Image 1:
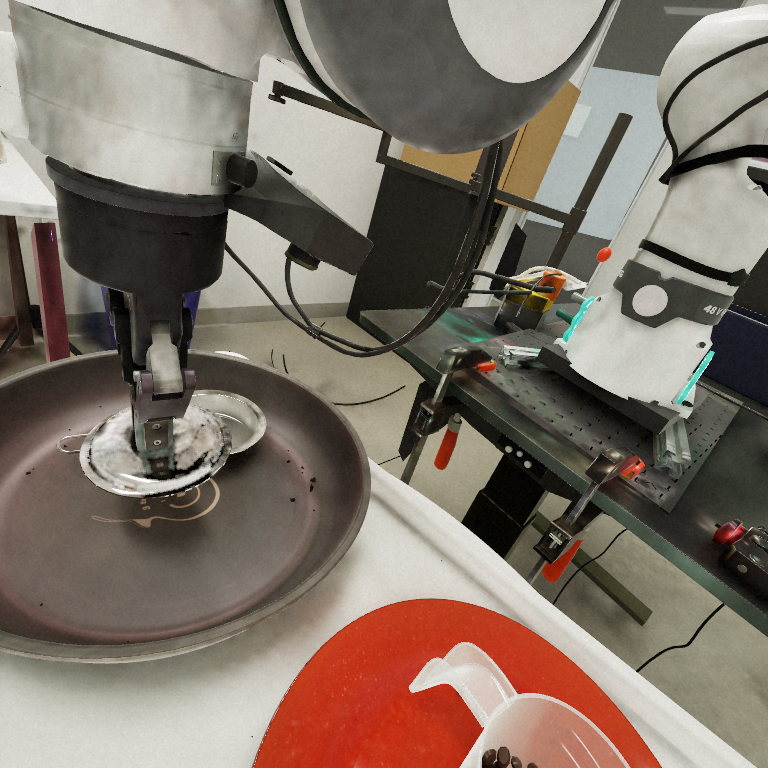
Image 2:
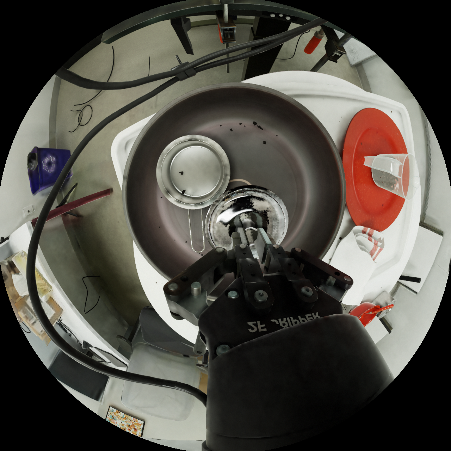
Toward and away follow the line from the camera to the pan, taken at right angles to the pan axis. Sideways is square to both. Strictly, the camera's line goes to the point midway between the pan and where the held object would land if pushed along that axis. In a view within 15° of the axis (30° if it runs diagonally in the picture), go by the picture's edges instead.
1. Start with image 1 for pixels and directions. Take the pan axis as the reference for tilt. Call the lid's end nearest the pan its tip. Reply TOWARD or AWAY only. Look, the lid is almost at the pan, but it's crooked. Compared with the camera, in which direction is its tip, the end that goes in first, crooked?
AWAY
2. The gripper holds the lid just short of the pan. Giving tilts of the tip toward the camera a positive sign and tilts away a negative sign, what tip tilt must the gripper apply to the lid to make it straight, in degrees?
+4°
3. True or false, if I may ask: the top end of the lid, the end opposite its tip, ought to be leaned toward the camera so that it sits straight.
False
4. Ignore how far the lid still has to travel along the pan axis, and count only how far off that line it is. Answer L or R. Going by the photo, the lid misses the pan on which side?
L
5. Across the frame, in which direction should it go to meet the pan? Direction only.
right
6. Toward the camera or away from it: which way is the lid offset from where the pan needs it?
Toward
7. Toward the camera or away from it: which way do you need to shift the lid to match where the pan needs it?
Away
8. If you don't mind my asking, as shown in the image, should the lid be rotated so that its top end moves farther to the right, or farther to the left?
Its top end should move 4° farther to the right.
